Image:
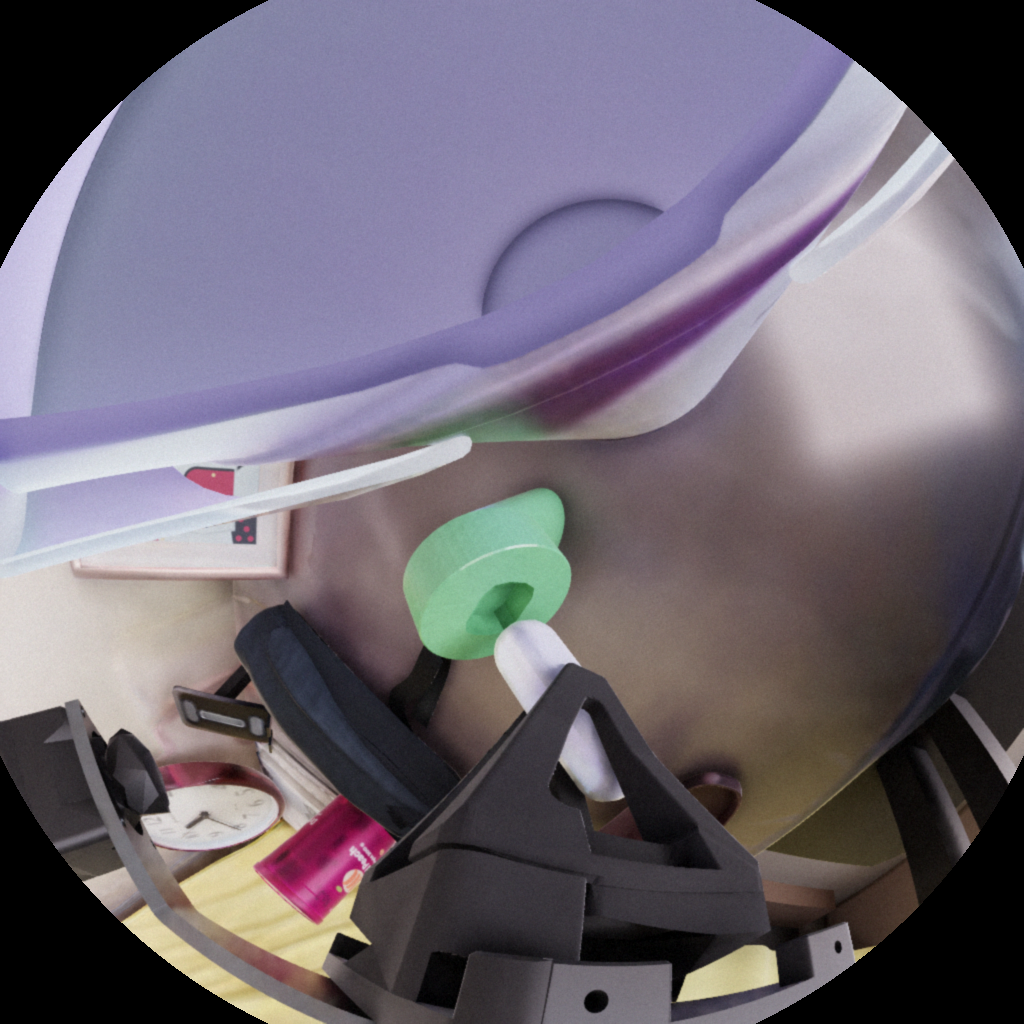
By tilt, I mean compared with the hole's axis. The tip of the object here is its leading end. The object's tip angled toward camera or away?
toward
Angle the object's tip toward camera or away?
away
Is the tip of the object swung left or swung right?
It's swung left.
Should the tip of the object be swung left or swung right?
It should be swung right.
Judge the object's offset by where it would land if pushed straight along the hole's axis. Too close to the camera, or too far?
Too far.
